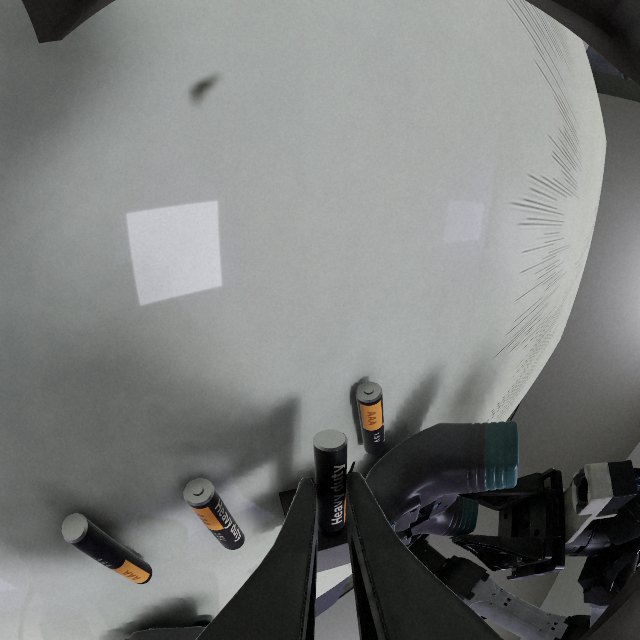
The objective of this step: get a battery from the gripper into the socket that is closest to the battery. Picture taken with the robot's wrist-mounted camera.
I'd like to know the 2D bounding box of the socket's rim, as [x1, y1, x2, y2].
[317, 513, 345, 537]
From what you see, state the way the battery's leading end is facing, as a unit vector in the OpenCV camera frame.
[0.03, 0.95, 0.32]
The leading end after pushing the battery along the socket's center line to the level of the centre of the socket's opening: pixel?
(331, 524)
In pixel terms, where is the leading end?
(331, 523)
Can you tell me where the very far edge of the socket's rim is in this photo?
(331, 513)
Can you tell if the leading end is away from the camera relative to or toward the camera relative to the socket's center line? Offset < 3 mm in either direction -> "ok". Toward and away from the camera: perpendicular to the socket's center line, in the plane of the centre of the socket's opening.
ok
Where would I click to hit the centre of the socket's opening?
(331, 525)
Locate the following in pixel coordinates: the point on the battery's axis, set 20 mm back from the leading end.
(331, 491)
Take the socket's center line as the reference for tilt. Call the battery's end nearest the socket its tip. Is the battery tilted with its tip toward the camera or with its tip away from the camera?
It's tilted 11.8° with its tip toward the camera.
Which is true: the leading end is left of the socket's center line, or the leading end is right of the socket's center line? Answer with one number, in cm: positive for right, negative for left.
0.00
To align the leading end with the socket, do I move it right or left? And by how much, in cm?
0.00 cm
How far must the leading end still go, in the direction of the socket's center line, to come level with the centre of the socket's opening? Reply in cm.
0.13 cm
